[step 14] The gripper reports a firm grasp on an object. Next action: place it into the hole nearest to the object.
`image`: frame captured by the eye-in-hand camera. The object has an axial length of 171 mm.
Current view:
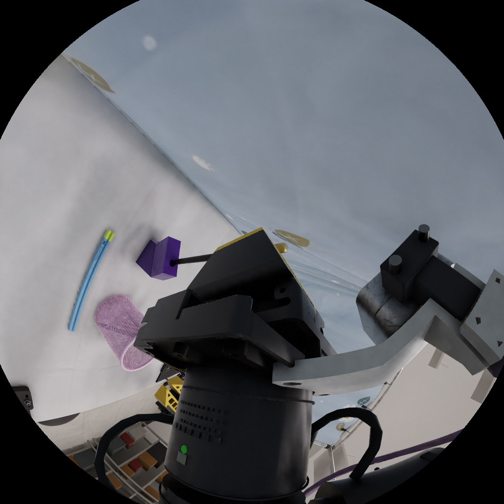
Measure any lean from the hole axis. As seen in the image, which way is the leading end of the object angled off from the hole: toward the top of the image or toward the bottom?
top
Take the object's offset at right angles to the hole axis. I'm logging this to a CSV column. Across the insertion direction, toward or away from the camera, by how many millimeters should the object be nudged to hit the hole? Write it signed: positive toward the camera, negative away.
4.3
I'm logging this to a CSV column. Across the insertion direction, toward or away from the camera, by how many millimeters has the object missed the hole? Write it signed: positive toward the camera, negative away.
-4.3
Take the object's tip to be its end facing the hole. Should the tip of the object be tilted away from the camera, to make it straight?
No
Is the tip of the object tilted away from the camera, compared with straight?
Yes
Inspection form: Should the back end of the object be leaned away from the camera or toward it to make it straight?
The back end should be leaned 10° away from the camera.
